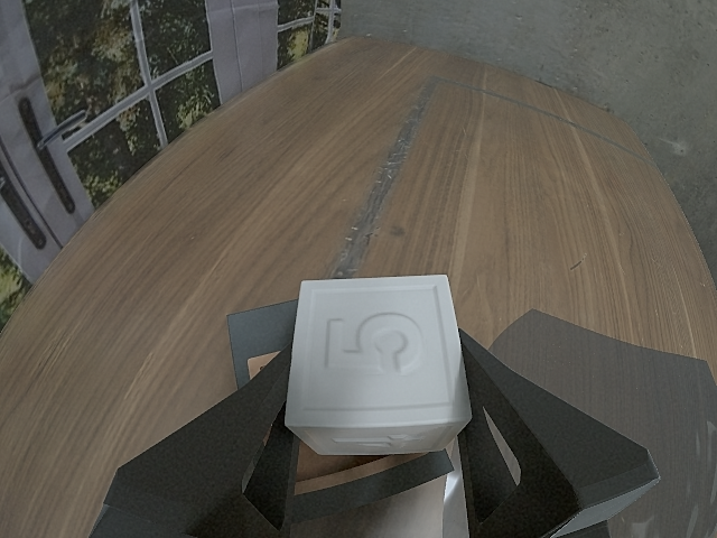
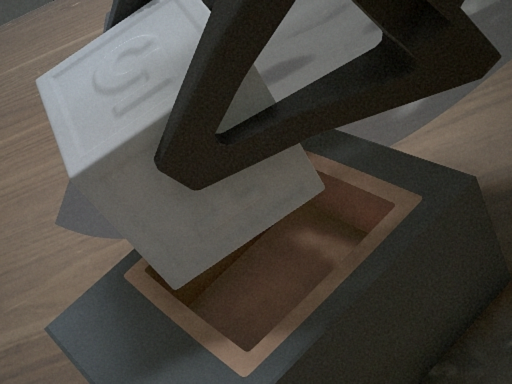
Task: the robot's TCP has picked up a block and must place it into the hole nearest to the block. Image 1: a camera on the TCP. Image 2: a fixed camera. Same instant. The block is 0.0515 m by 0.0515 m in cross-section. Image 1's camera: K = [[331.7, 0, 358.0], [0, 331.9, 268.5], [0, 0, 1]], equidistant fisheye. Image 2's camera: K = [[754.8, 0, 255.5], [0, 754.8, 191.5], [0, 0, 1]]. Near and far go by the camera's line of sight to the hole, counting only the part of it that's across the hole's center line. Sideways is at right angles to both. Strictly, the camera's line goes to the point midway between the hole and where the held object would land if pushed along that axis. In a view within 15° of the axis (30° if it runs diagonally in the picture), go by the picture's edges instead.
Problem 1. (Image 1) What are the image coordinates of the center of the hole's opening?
x=333, y=408
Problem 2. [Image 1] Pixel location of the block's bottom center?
x=379, y=397
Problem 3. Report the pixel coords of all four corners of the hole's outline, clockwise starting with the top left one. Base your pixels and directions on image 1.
x=258, y=366, x=372, y=337, x=415, y=446, x=287, y=485
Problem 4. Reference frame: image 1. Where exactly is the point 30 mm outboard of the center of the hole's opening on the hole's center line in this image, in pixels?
x=332, y=389
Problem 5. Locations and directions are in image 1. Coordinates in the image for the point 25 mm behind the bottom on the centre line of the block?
x=377, y=376
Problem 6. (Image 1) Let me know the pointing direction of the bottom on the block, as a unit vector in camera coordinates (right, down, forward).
[0.07, 0.65, 0.75]
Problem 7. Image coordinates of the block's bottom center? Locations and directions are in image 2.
x=220, y=190
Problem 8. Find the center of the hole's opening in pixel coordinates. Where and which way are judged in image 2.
x=262, y=239
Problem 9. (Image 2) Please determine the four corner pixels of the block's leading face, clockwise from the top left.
x=129, y=190, x=258, y=103, x=327, y=190, x=175, y=293
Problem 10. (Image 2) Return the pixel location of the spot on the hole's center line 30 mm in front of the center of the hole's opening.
x=215, y=163
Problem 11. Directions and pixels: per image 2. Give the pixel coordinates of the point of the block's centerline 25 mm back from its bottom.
x=180, y=136
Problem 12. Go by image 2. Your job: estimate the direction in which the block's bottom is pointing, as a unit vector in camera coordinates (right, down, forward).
[0.42, 0.61, 0.68]
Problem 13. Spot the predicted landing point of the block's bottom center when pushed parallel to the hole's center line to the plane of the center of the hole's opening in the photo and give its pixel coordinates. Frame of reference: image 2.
x=233, y=211
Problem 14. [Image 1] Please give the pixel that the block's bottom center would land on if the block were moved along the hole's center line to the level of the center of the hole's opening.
x=376, y=402
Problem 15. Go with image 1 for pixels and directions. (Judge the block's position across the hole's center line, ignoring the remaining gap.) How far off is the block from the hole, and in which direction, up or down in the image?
2.9 mm up
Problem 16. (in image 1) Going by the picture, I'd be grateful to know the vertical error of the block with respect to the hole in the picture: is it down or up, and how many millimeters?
Up, 2.9 mm
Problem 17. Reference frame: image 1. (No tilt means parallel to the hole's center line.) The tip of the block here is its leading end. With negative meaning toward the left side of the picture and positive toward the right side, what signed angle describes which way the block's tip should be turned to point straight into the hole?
-8°
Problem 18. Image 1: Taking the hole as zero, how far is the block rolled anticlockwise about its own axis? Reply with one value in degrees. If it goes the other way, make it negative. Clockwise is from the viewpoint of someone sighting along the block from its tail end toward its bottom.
-18
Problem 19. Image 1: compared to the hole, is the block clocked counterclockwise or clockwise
clockwise
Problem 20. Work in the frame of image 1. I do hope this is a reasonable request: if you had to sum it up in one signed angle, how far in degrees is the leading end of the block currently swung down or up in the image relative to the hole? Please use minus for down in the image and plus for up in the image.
-3°
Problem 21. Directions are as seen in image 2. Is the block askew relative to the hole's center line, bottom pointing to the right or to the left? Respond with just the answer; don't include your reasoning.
right
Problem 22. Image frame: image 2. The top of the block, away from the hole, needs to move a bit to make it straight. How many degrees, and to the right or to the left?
3° to the right
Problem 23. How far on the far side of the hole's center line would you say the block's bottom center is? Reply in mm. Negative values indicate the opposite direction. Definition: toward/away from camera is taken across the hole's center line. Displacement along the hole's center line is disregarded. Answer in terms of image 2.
19.6
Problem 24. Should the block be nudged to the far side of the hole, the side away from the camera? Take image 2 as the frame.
No
